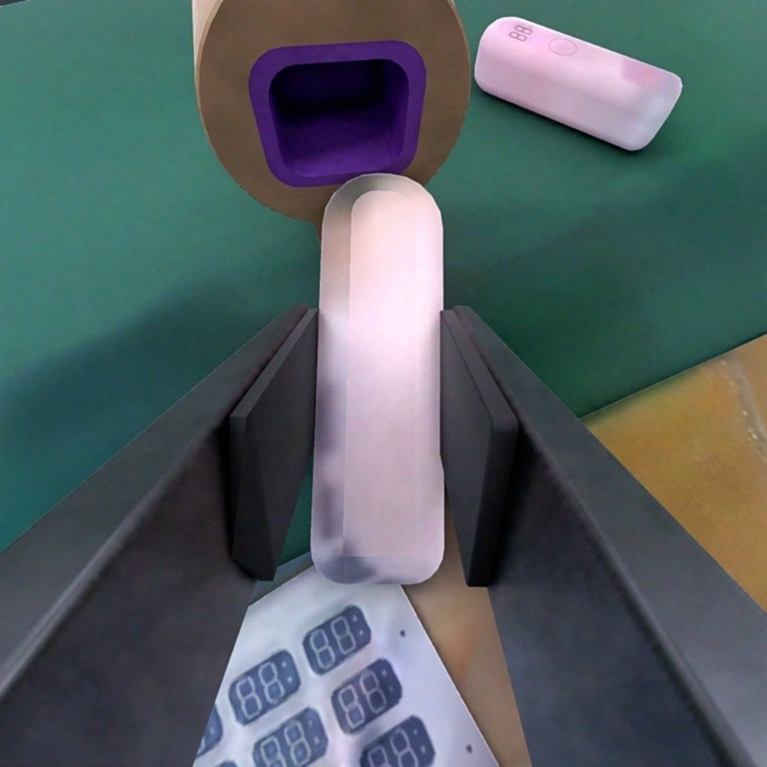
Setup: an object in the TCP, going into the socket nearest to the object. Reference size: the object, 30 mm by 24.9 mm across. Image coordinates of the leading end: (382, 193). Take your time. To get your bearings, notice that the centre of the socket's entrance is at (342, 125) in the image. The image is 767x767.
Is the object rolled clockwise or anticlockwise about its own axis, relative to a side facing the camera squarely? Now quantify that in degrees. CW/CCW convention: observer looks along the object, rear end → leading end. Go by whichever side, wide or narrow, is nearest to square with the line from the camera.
Clockwise, 2°
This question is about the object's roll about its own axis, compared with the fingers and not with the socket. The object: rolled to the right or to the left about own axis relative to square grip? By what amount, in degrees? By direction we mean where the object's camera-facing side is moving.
Right, 3°
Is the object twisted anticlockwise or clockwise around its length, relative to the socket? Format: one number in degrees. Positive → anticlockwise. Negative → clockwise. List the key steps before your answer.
Across its leading end, its midline runs from (355, 192) to (409, 194)
Matched to the socket, that would run from (355, 191) to (409, 195)
So it's rolled about 2° anticlockwise
Answer: 2
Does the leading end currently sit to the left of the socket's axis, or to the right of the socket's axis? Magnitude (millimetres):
Right, 5.5 mm
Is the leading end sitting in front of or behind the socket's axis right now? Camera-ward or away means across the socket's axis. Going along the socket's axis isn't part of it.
Behind
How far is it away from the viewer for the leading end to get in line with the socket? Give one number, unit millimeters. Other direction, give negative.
-17.6
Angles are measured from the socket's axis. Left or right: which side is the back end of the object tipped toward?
Left
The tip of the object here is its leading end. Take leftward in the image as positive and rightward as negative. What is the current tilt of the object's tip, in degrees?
-15°
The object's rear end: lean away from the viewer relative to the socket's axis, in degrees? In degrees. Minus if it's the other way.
12
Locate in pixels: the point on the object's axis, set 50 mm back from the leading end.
(379, 377)
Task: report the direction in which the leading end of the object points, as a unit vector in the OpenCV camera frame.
[0.02, -0.99, 0.12]
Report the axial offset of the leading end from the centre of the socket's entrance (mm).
5.0 mm
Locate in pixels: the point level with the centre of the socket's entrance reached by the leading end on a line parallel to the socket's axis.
(378, 180)
